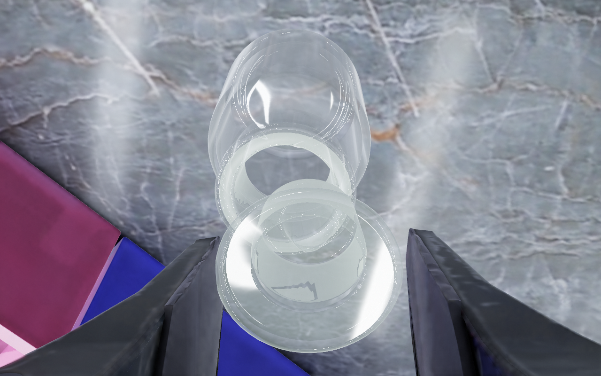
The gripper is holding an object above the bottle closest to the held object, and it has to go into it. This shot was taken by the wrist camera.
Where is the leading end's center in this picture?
(308, 223)
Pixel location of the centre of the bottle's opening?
(285, 194)
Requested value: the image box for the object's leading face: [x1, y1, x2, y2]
[259, 178, 357, 265]
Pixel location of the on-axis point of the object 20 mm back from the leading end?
(308, 269)
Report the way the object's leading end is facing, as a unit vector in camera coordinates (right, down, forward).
[0.01, -0.43, 0.91]
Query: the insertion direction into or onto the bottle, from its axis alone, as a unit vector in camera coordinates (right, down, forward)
[0.01, -0.42, 0.91]
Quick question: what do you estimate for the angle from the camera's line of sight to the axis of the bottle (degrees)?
25°
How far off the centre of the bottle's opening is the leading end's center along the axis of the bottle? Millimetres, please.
8.3 mm
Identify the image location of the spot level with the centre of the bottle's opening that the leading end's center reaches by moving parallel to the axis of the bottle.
(308, 206)
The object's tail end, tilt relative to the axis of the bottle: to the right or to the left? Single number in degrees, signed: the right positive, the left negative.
0
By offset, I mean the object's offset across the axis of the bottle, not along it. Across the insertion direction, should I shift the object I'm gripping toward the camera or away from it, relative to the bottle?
I should shift it toward the camera.
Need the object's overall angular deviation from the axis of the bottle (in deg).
1°
